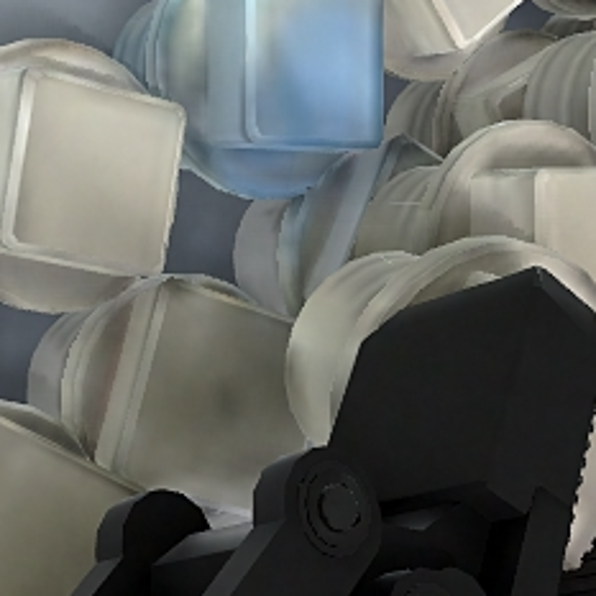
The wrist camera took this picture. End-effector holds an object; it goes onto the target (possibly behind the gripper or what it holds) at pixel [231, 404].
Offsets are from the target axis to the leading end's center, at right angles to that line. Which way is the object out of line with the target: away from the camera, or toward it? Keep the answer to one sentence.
It is out of line away from the camera.

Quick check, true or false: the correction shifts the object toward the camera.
True

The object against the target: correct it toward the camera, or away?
toward the camera

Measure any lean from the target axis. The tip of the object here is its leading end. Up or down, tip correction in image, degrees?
Down 10.7°

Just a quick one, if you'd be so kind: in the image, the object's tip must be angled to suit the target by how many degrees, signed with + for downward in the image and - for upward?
+10.7°

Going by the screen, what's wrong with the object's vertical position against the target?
It's high

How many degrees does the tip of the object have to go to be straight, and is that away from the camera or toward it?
3.0°, toward the camera

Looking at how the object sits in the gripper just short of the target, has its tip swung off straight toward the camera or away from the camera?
Its tip has swung 3.0° away from the camera.
